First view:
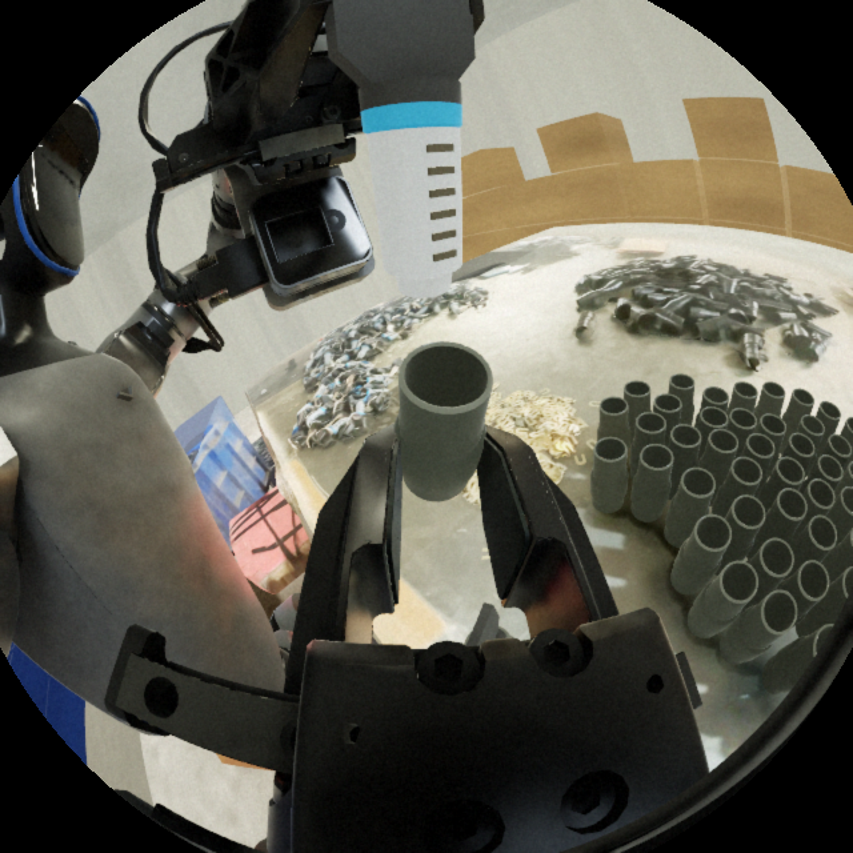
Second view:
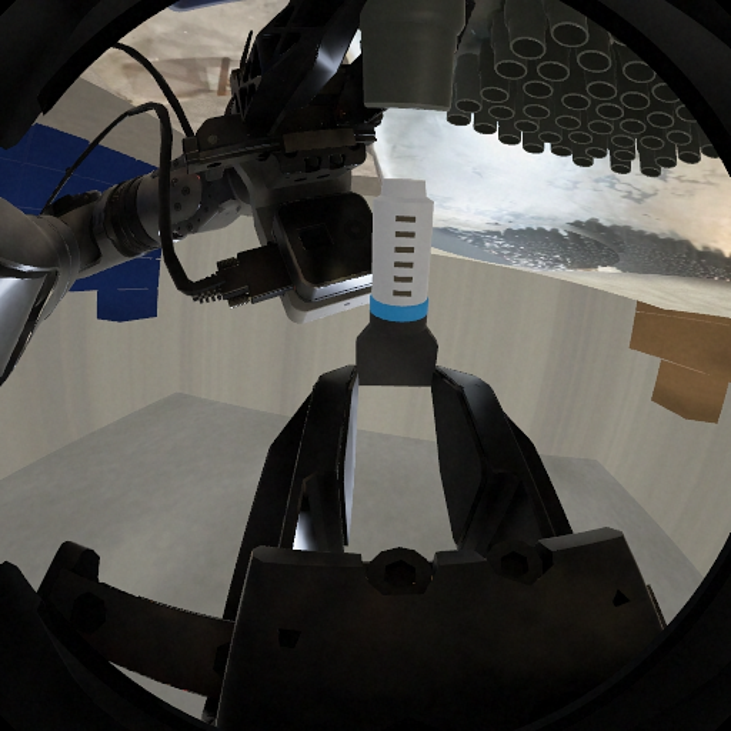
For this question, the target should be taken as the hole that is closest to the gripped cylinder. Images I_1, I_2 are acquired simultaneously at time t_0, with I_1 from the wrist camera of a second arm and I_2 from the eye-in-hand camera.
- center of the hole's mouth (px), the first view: (446, 372)
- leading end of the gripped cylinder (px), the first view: (424, 286)
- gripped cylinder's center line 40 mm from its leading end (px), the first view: (408, 74)
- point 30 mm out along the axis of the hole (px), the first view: (460, 244)
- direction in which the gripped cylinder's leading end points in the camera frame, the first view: [0.06, 0.65, 0.76]
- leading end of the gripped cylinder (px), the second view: (404, 179)
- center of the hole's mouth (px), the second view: (407, 107)
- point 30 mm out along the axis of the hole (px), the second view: (403, 217)
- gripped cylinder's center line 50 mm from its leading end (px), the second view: (395, 359)
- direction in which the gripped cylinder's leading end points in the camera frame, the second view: [0.00, -0.84, -0.55]
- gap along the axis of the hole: 17.6 mm
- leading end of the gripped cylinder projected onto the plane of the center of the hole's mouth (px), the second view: (406, 107)
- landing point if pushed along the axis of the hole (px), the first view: (422, 350)
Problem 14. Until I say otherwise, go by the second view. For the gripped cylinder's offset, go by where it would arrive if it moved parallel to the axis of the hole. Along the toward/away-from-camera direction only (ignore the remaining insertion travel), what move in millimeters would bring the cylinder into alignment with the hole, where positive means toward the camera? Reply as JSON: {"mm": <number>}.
{"mm": -8.3}
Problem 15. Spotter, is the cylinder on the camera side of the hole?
Yes
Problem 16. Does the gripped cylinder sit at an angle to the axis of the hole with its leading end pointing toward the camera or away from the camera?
away
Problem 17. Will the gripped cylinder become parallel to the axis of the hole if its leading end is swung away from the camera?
no
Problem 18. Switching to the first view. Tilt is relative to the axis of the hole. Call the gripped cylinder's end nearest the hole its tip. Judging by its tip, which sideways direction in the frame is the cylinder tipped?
Right
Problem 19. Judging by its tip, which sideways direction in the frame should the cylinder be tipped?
Left
